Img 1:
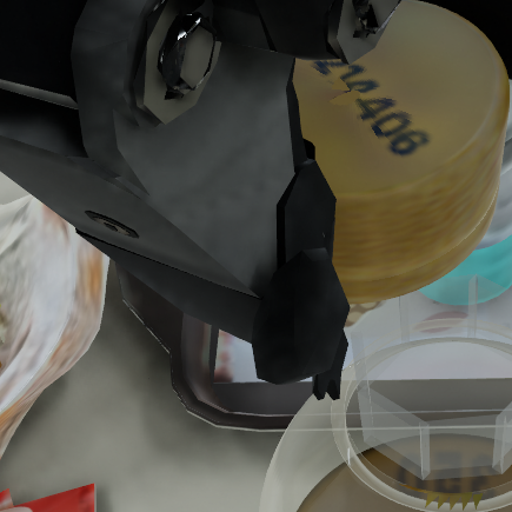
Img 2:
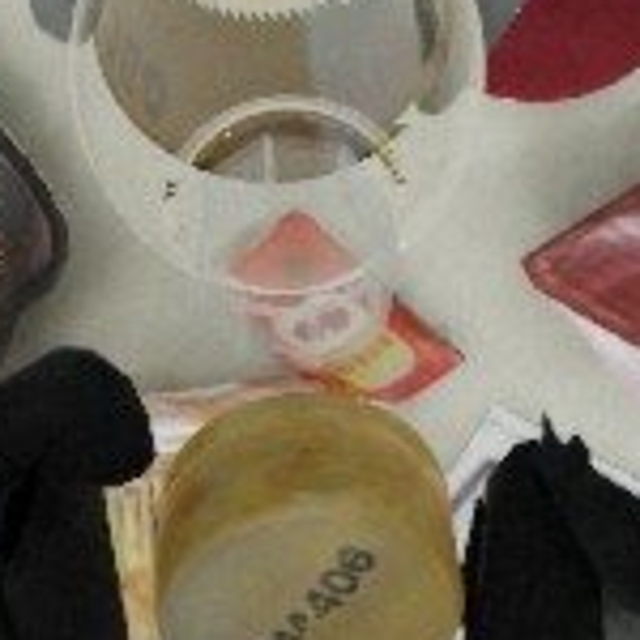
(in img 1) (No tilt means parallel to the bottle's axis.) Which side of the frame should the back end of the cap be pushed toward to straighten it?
Left
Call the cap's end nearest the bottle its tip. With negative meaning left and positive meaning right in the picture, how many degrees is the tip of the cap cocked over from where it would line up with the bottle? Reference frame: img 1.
-3°
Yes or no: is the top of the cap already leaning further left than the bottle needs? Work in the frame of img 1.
no
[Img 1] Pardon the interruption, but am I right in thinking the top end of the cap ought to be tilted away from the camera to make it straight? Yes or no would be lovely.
Yes
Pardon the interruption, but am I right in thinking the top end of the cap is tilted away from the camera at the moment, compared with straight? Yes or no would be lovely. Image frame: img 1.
No
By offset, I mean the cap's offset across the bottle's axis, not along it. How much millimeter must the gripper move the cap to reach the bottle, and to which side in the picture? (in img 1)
10.2 mm to the right
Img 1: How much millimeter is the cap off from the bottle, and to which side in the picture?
10.2 mm to the left
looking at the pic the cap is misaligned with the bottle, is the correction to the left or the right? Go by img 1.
to the right
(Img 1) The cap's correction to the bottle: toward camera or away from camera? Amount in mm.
Toward camera, 5.7 mm.
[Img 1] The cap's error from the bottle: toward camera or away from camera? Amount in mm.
Away from camera, 5.7 mm.
